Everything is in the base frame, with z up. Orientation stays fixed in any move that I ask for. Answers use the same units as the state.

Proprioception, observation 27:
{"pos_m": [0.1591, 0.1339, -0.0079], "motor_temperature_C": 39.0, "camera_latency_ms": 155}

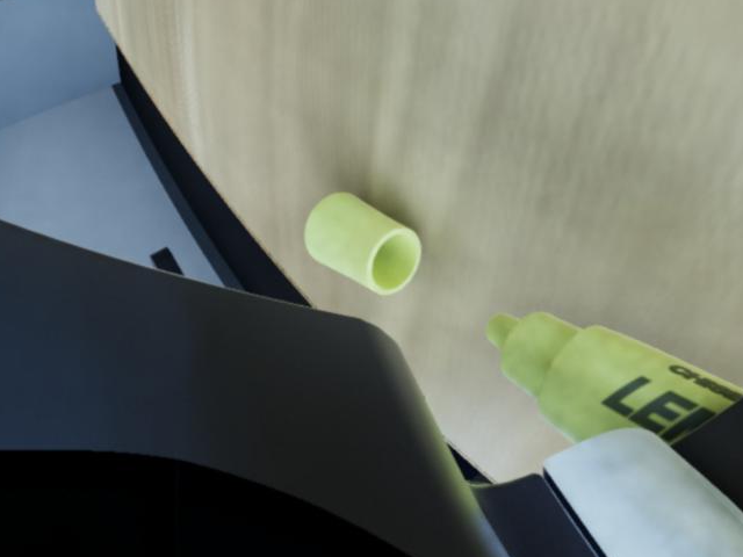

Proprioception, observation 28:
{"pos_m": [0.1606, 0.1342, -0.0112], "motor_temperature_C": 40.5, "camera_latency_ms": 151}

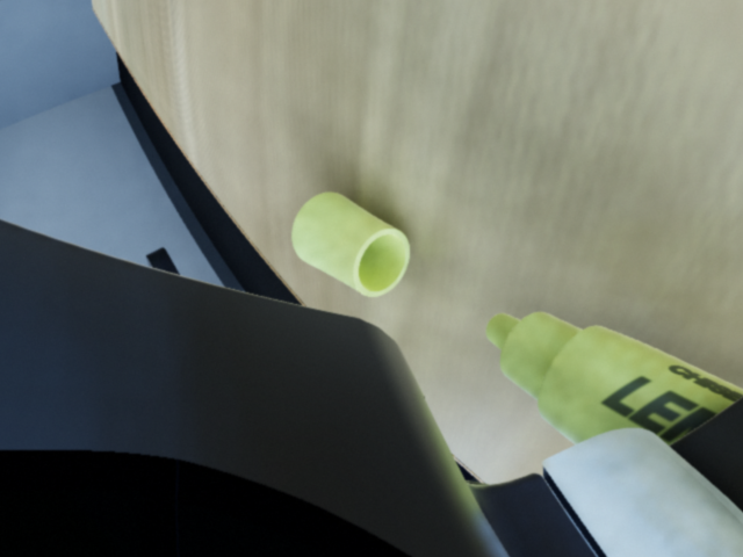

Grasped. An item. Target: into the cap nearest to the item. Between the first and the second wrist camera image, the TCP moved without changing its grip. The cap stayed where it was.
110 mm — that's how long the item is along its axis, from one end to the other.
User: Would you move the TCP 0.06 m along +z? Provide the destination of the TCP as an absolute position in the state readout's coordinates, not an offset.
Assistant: [0.1606, 0.1342, 0.0488]
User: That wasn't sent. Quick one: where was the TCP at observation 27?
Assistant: [0.1591, 0.1339, -0.0079]
